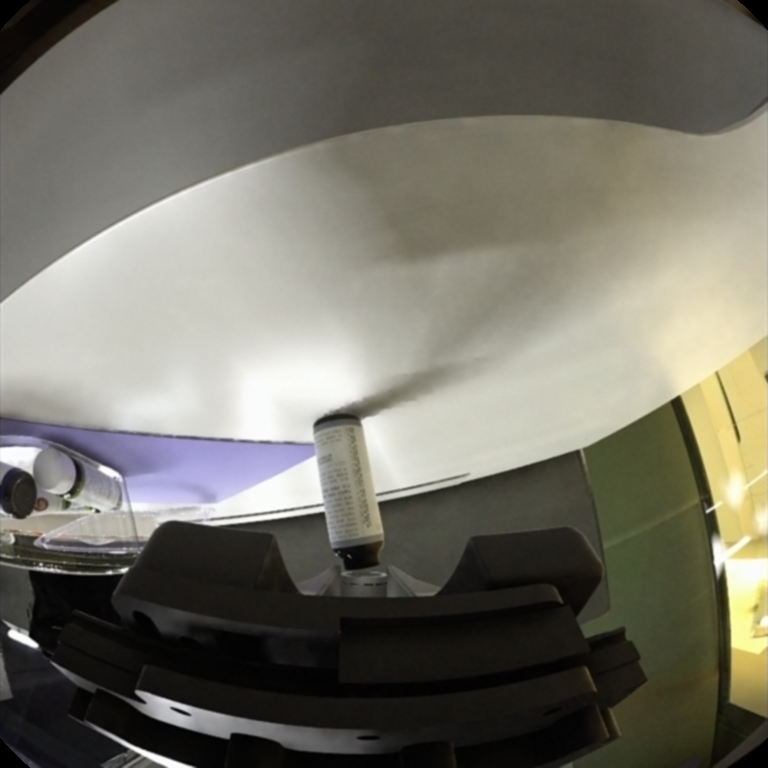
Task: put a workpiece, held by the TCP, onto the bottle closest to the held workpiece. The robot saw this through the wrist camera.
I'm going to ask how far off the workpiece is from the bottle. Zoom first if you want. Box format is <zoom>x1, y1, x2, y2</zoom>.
<zoom>320, 530, 420, 630</zoom>
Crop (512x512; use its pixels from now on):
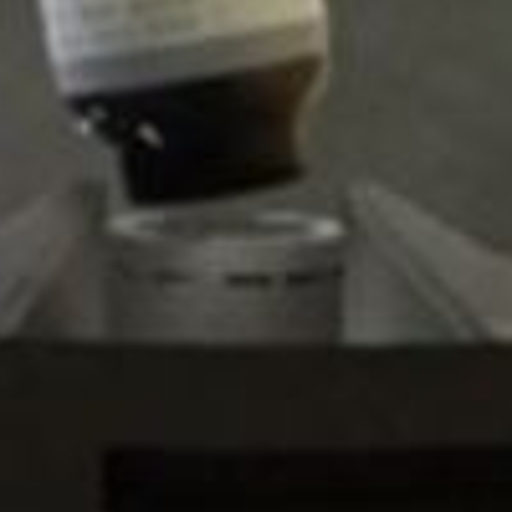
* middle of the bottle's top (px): (218, 189)
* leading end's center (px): (225, 226)
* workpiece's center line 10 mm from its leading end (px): (223, 335)
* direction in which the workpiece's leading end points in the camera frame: [0.01, -0.92, 0.39]
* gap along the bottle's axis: 3.5 mm
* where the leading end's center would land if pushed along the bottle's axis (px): (217, 188)
